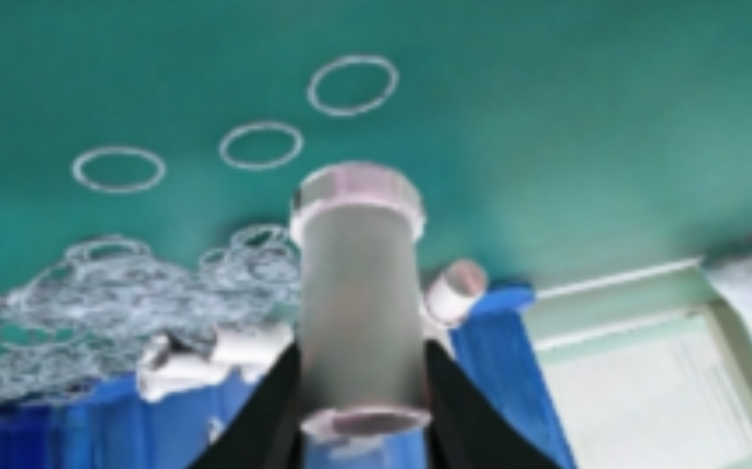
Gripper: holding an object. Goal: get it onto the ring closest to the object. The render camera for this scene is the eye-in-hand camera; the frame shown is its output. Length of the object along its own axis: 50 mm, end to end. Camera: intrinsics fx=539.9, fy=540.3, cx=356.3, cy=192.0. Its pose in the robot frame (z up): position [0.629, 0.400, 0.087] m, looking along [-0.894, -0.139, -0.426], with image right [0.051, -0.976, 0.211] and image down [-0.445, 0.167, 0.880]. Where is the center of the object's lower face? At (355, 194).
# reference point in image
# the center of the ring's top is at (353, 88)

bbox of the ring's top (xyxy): [307, 57, 397, 115]
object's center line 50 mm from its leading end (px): (365, 423)
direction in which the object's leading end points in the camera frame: [-0.04, -0.83, 0.56]
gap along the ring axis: 31.3 mm
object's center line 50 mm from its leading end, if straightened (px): (409, 422)
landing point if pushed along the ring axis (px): (329, 87)

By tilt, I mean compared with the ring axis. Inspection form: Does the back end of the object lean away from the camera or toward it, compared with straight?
The back end leans 10° toward the camera.

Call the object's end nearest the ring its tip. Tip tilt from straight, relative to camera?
10° away from the camera.

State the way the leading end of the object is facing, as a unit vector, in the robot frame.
[-0.13, -0.18, -0.97]

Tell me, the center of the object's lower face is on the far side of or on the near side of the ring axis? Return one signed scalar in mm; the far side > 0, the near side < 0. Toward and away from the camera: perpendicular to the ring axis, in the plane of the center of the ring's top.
-3.0

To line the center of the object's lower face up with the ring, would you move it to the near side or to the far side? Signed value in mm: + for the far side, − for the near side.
3.0

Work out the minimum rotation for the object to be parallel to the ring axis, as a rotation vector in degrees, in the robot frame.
[10, -8, 0]

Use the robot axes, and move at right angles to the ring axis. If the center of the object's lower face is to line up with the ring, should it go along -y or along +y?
-y

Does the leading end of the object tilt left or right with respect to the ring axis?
right

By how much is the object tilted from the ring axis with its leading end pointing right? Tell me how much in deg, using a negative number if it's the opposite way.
9

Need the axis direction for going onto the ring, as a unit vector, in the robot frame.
[0.00, 0.00, -1.00]
